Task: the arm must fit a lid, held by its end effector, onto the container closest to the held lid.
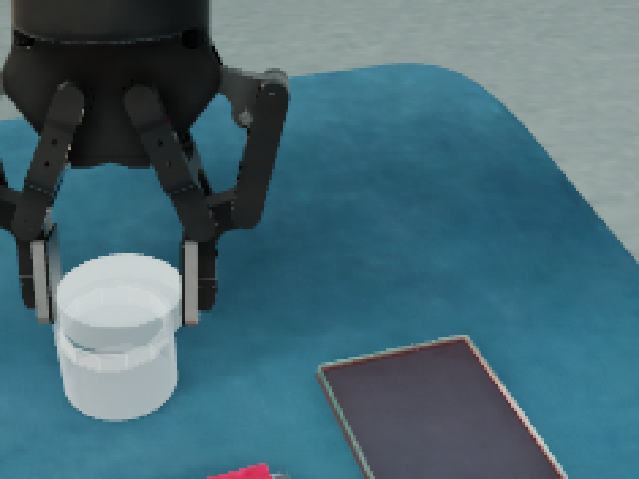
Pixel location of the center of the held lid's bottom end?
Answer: (122, 312)
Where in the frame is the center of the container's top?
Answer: (113, 320)
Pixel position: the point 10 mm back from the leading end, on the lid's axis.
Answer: (120, 292)
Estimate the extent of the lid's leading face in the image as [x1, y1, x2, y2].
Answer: [58, 276, 185, 351]
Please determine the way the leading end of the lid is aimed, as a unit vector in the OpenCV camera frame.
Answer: [-0.03, 0.75, 0.66]
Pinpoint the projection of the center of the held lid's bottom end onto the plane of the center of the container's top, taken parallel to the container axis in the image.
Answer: (123, 320)
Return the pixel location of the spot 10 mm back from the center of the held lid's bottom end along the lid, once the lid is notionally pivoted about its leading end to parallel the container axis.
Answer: (119, 293)
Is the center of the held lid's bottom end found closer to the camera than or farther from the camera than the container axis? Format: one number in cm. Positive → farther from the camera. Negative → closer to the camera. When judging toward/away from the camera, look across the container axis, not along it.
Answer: -0.11
